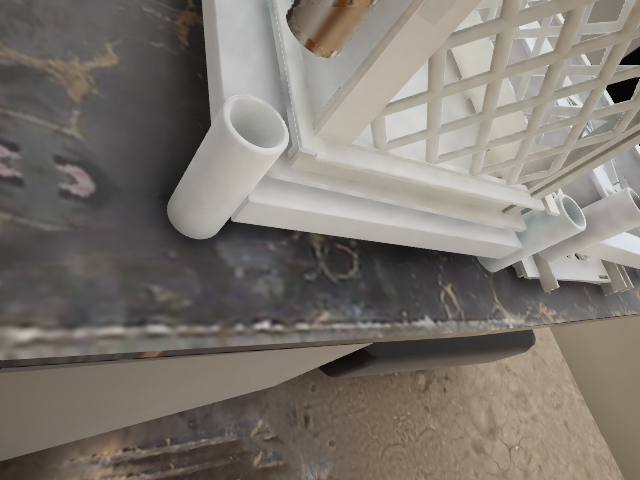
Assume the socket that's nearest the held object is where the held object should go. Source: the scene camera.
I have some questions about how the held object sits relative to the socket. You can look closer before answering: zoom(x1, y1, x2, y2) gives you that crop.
zoom(140, 0, 390, 250)
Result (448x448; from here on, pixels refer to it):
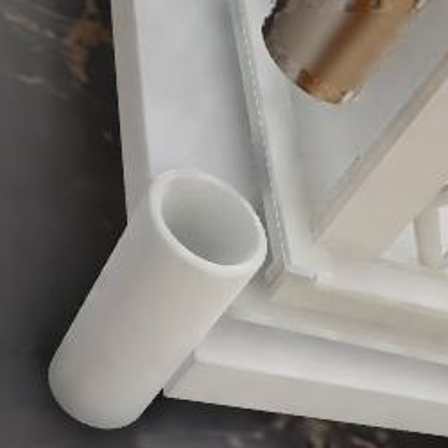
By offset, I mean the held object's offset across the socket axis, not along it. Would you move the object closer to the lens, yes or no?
Yes
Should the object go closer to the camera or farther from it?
Closer
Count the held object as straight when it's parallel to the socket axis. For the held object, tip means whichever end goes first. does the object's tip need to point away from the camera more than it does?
no
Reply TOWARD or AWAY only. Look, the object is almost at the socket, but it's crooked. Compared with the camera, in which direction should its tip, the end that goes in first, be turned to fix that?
TOWARD
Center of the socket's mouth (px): [211, 220]
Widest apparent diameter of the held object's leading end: 122 px
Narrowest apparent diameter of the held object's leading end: 64 px
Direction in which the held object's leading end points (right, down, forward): [-0.53, 0.39, 0.75]
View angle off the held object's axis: 59°
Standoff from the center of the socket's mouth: 28.0 mm
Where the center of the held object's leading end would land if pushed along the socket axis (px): [220, 194]
